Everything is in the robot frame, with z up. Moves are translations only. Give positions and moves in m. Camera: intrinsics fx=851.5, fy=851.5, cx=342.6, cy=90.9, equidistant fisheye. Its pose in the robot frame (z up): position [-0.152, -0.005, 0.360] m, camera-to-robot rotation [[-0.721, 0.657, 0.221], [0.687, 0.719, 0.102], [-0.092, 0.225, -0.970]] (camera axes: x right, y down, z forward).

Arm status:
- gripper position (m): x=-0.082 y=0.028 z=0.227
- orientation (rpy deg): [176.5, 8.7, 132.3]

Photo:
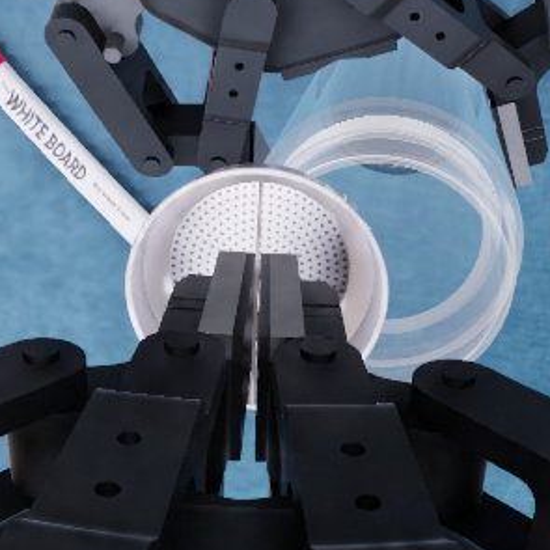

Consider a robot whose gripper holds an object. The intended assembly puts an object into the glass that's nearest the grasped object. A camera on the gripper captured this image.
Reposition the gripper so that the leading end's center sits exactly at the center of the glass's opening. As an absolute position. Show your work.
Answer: Now at x=-0.082 y=0.028 z=0.227
Move by x=-0.012 y=0.022 z=-0.013
x: -0.082 - 0.012 = -0.094
y: 0.028 + 0.022 = 0.050
z: 0.227 - 0.013 = 0.214
Answer: x=-0.094 y=0.050 z=0.214

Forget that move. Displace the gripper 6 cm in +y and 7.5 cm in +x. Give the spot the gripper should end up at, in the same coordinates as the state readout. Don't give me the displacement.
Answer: x=-0.007 y=0.088 z=0.227
